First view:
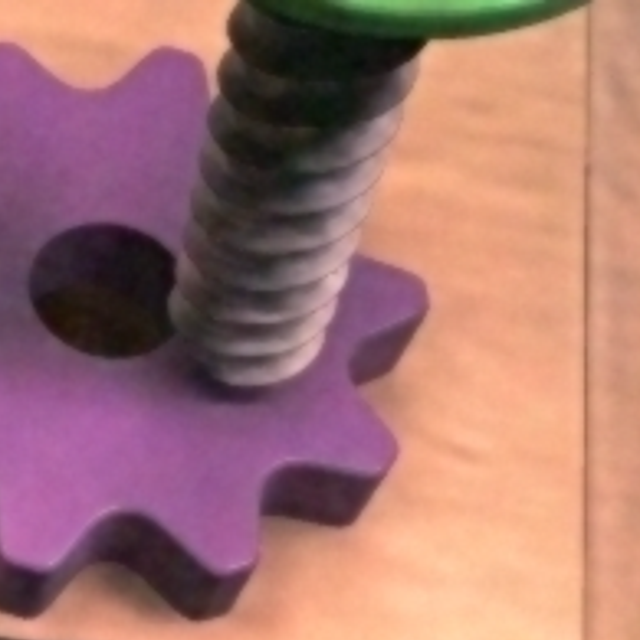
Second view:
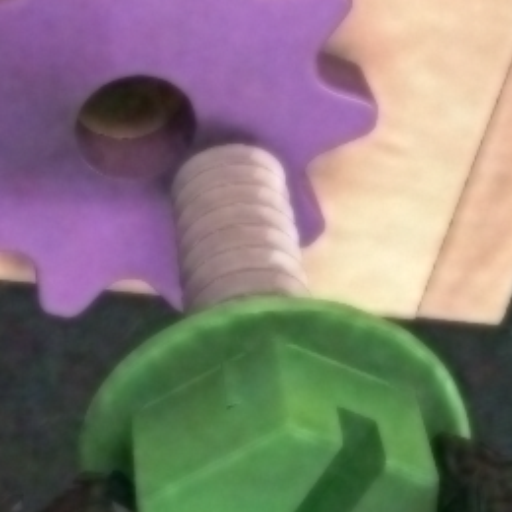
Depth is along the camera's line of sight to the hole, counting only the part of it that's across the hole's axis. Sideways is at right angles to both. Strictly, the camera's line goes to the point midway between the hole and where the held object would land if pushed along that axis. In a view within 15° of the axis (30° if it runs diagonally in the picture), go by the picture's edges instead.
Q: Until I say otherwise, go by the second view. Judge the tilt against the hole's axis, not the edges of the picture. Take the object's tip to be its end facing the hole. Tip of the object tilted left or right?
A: Right
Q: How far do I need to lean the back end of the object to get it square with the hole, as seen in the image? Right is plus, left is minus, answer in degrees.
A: 4°
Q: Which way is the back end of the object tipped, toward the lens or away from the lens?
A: Toward the lens
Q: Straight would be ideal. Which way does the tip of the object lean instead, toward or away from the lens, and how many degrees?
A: Away from the lens, 4°
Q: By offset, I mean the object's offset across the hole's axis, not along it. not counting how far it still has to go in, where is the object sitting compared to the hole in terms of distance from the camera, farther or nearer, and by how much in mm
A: farther, 8.3 mm
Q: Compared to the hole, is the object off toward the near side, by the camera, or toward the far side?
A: Toward the far side, 8.3 mm.
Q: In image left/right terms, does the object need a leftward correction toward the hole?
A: Yes
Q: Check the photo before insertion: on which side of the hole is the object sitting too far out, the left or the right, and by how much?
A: The right, 8.9 mm
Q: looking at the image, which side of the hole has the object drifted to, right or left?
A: right
